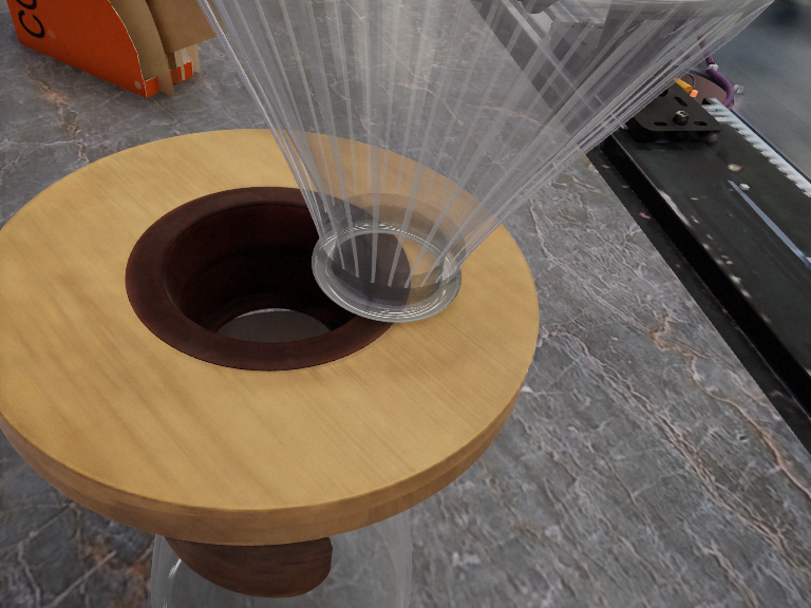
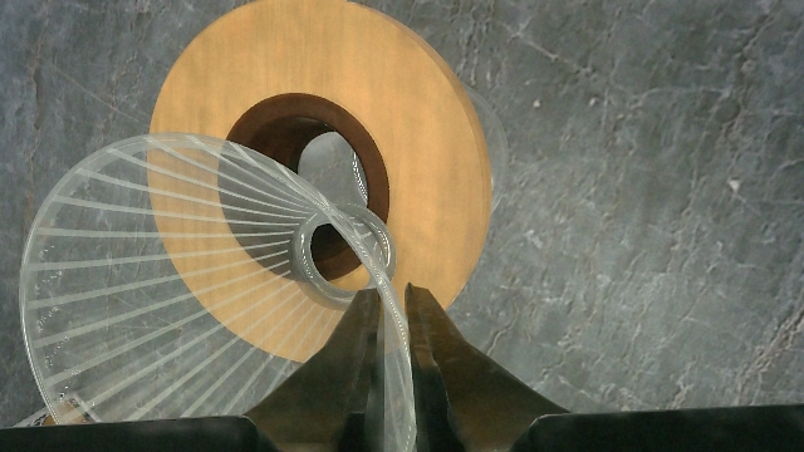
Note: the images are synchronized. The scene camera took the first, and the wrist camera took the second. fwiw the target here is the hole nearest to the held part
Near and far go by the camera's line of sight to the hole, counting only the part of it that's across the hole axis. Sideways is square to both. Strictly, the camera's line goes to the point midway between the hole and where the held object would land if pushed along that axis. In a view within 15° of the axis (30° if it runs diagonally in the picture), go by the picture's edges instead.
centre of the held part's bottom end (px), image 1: (386, 271)
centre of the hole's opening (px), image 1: (273, 264)
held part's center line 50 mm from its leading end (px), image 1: (428, 57)
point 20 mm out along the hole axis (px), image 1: (272, 189)
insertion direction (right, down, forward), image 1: [-0.12, 0.72, 0.68]
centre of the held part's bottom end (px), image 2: (347, 252)
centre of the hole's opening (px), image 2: (299, 190)
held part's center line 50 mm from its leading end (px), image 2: (268, 311)
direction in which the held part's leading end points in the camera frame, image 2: [0.32, -0.26, 0.91]
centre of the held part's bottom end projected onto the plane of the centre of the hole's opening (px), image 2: (349, 251)
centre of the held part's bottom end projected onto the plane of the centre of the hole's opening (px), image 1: (386, 275)

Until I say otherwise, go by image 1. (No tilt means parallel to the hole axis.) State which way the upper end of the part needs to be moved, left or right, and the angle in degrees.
Left, 2.2 degrees

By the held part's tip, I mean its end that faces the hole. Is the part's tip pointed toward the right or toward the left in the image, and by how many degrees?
Toward the left, 2.2°

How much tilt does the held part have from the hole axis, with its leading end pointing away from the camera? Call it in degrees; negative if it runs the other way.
0.9

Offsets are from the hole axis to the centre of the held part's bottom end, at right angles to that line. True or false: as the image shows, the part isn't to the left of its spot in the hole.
True
